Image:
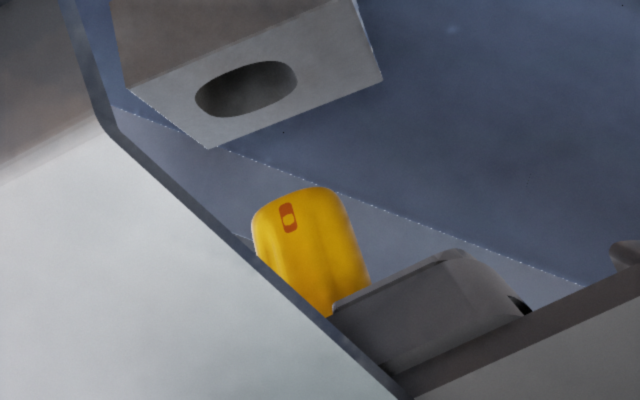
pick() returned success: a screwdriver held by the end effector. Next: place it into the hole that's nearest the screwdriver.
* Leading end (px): (295, 208)
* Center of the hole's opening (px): (247, 90)
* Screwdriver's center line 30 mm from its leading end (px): (322, 301)
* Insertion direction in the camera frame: [-0.27, -0.91, 0.32]
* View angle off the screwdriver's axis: 59 degrees
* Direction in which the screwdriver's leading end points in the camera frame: [-0.26, -0.81, 0.52]
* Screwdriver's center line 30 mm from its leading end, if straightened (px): (323, 308)

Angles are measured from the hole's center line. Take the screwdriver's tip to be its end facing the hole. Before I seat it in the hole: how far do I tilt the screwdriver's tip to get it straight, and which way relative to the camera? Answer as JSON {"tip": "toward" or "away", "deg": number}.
{"tip": "toward", "deg": 13}

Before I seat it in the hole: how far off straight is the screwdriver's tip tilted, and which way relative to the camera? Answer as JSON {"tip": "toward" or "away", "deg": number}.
{"tip": "away", "deg": 13}

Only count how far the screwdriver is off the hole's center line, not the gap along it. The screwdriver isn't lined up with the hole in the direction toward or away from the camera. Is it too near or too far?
Too far

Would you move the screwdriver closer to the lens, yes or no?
Yes

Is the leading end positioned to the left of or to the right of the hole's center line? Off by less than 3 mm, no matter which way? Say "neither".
Right
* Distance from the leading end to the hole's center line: 17.4 mm
